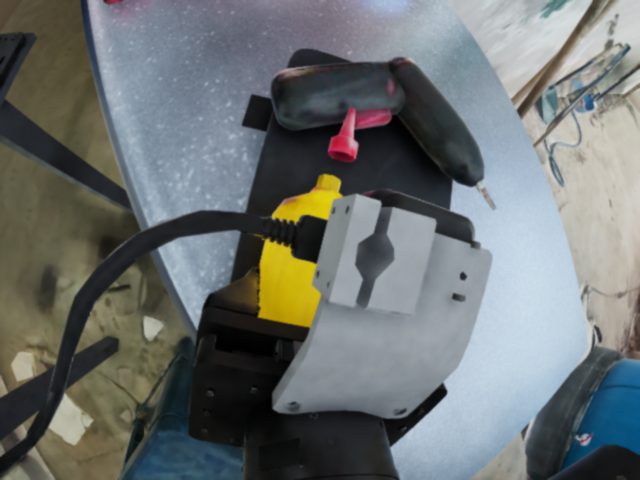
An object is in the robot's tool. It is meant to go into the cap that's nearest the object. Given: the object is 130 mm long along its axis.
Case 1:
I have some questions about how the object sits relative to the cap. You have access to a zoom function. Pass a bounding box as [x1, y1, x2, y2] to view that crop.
[270, 100, 400, 230]
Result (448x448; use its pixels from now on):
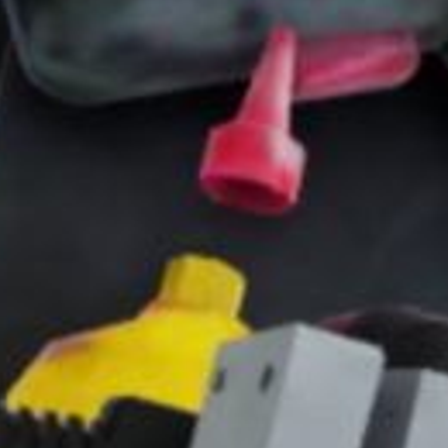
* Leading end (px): (206, 273)
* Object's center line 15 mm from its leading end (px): (188, 344)
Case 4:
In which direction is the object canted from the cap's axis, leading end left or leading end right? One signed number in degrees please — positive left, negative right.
1
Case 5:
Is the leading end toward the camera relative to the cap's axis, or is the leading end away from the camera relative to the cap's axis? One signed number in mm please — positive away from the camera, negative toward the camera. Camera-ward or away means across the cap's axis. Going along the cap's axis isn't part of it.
-4.1
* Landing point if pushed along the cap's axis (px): (231, 182)
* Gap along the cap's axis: 19.3 mm
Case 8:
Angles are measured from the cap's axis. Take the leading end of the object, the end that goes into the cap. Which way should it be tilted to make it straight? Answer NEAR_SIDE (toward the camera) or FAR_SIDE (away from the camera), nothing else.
NEAR_SIDE
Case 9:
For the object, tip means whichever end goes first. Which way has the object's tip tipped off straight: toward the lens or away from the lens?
Away from the lens, by 8°.
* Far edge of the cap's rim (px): (242, 206)
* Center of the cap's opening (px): (246, 194)
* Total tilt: 8°
